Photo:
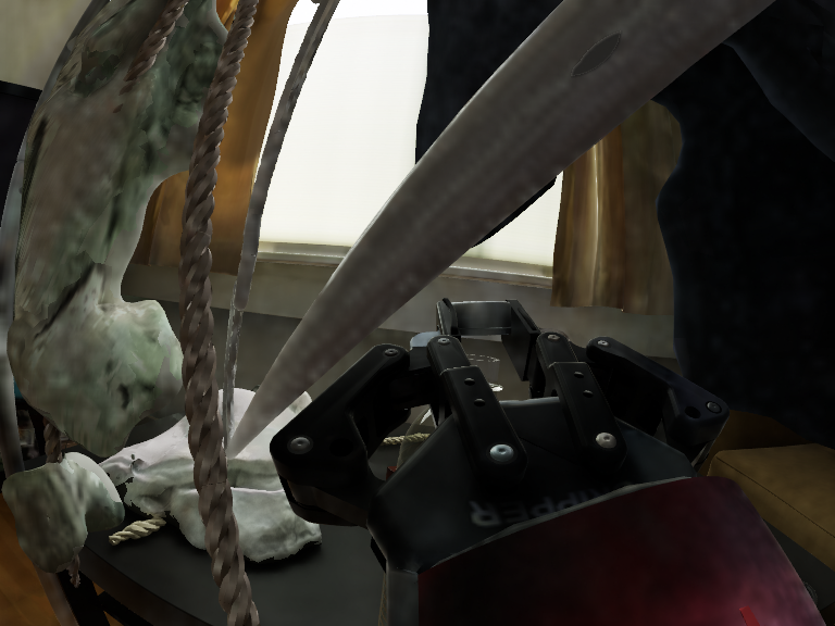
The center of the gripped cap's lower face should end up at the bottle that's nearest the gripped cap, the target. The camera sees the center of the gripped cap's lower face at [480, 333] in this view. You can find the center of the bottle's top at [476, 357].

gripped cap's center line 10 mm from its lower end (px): [479, 311]
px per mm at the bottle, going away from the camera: 0.2
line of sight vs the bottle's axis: 84 deg
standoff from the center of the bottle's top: 12.3 mm
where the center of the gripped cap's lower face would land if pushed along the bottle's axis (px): [476, 360]

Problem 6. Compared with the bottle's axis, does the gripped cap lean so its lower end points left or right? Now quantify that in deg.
right, 8 deg

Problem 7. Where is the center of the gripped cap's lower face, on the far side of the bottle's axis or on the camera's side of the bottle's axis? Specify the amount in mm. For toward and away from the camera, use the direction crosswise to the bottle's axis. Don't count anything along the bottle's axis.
Can't tell exactly from this view: somewhere between 29.0 mm to the camera's side and 9.0 mm to the camera's side. A closer look or another angle would help.
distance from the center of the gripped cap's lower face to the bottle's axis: 12.6 mm
